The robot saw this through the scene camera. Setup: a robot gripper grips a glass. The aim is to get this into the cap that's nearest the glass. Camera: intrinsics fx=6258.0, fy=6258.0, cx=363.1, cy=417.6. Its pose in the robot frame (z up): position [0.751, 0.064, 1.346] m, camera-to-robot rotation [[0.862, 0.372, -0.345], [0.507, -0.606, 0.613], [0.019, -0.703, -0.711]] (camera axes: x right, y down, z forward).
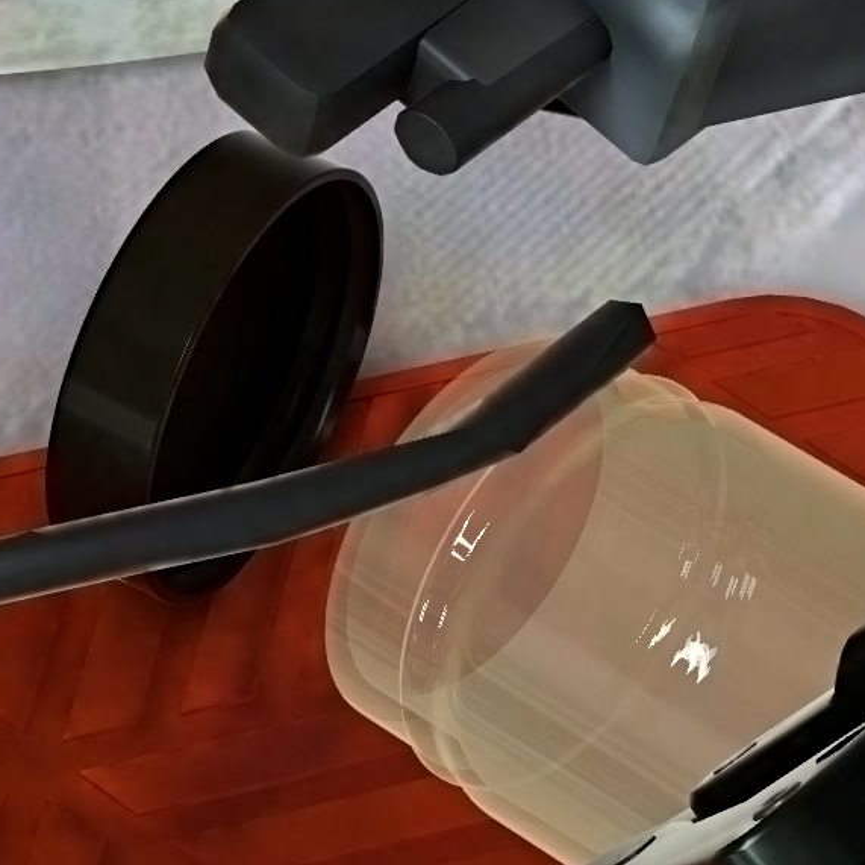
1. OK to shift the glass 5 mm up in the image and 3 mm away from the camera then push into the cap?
No. Swing the glass's rear end 7° up in the image and 13° away from the camera, pivoting on its leading end. Then make that move, and push it straight in.

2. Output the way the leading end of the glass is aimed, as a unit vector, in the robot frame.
[-0.97, 0.23, -0.09]

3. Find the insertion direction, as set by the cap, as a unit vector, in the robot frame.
[-1.00, 0.00, 0.01]

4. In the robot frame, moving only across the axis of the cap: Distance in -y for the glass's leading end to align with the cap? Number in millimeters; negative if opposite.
-5
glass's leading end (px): x=476, y=529
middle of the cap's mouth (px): x=265, y=388
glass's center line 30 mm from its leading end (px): x=694, y=663
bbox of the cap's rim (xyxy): [148, 180, 378, 593]
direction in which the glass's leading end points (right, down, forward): [-0.72, -0.44, 0.54]
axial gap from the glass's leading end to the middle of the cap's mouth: 28 mm
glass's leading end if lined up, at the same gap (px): x=501, y=491
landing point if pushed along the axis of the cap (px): x=239, y=425
